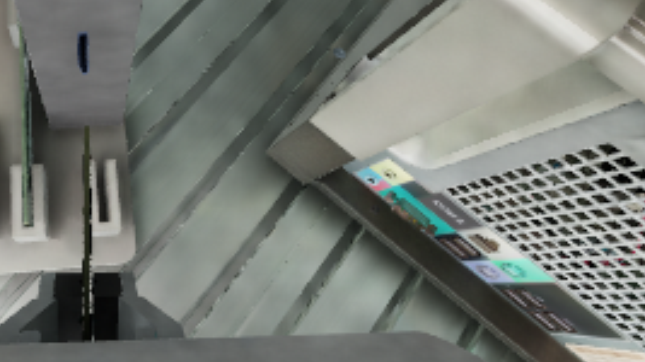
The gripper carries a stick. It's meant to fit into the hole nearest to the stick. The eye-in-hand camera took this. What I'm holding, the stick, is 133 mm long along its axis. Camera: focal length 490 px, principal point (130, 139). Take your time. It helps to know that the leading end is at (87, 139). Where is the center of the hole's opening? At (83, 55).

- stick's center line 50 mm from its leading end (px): (87, 280)
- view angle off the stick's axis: 74°
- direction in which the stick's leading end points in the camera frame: [-0.02, -0.96, 0.28]
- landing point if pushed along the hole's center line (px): (81, 57)
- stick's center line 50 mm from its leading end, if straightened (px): (97, 280)
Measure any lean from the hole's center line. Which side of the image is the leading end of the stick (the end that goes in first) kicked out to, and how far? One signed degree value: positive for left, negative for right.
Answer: -4°
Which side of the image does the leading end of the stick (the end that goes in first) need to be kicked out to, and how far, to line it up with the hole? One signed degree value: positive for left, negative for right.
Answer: 4°
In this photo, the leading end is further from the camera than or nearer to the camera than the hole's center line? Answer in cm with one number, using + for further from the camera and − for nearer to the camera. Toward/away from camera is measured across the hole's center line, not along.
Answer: +0.16
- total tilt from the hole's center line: 4°
